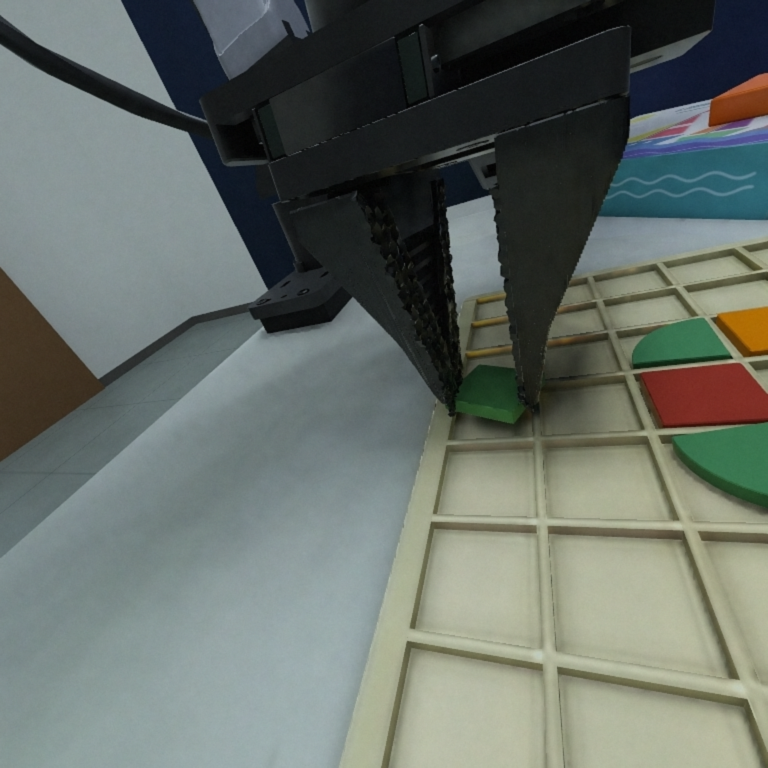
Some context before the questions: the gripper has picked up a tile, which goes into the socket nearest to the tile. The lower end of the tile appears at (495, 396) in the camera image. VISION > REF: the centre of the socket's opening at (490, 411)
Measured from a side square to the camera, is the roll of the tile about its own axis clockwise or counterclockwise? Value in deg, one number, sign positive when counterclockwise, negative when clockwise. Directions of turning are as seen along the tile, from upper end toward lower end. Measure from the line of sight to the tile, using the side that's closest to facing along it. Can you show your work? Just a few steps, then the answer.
Across its lower end, its midline runs from (463, 390) to (531, 402)
Square to the camera, that would run from (458, 400) to (533, 391)
So it's rolled about 31° clockwise
So: -31
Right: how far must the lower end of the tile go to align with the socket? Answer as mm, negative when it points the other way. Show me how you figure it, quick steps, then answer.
Lower end at (495, 396), socket at (490, 411)
Gap along the axis ≈ 3.6 mm
Pushed straight in, it lands at (496, 404)
Its miss has a component of 7.5 px right
Scale that way ≈ 2.89 px/mm
Offset = 7.5 / 2.89 = 2.6 mm
So: -2.6
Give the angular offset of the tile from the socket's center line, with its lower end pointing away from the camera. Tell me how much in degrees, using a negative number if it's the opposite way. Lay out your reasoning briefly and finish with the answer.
Lower end at (495, 396)
10 mm back along its center line: (491, 371)
If it were straight, that would be at (490, 373)
The difference has a component of 1.3 px away from the camera
At about 1.6 px/mm, that's 1.3 / 1.6 = 0.8 mm
Its upper end leans asin(0.8 / 10) = 5° that way, so its lower end points toward the camera
So: -5
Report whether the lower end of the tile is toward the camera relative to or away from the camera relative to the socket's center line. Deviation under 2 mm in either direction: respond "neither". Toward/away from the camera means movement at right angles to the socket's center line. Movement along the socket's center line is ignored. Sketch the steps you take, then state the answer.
Lower end at (495, 396), socket at (490, 411)
Gap along the axis ≈ 3.6 mm
Pushed straight in, it lands at (496, 404)
Its miss has a component of 5.8 px away from the camera
Scale that way ≈ 1.74 px/mm
Offset = 5.8 / 1.74 = 3.3 mm
So: Away
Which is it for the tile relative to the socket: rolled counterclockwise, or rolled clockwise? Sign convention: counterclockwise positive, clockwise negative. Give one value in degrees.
-24
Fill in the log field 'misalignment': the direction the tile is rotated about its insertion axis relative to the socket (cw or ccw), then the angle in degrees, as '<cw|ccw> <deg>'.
cw 24
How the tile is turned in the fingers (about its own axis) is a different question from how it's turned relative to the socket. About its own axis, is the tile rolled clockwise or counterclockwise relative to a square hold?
Clockwise
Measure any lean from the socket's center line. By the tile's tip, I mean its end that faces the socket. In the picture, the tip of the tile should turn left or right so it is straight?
right
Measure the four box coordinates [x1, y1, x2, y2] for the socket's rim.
[447, 384, 533, 440]
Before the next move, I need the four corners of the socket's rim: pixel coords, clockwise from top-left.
(456, 391), (530, 384), (533, 436), (447, 440)
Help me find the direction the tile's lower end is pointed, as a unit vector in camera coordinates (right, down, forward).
[0.26, 0.85, 0.45]
